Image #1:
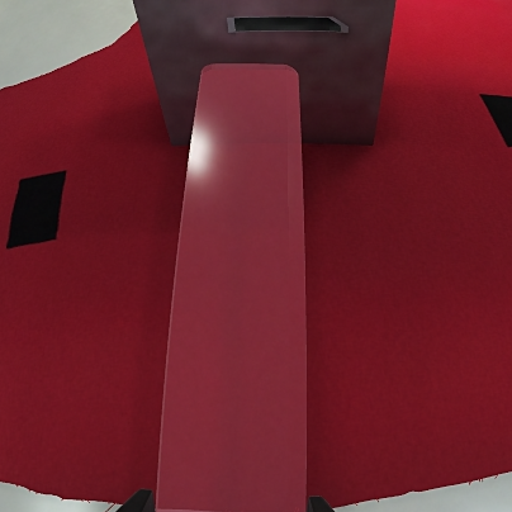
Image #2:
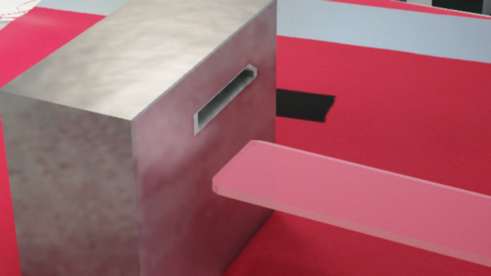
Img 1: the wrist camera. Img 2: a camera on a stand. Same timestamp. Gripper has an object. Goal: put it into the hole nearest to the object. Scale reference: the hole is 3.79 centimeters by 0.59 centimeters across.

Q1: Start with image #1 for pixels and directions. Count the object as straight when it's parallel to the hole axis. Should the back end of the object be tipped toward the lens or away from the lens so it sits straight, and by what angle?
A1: Toward the lens, 2°
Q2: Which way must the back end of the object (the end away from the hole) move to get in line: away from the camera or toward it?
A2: Toward it
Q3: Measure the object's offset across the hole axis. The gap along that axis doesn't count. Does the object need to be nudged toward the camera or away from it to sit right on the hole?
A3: Toward it
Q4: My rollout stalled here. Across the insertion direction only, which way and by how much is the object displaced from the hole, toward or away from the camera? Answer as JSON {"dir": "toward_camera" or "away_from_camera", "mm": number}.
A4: {"dir": "away_from_camera", "mm": 14.9}
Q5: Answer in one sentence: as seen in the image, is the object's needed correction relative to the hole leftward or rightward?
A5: Its needed correction is rightward.
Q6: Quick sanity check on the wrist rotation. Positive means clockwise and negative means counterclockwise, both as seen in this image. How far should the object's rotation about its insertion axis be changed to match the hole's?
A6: -3°
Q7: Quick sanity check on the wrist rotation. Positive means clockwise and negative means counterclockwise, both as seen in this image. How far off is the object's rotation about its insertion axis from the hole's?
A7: 3°
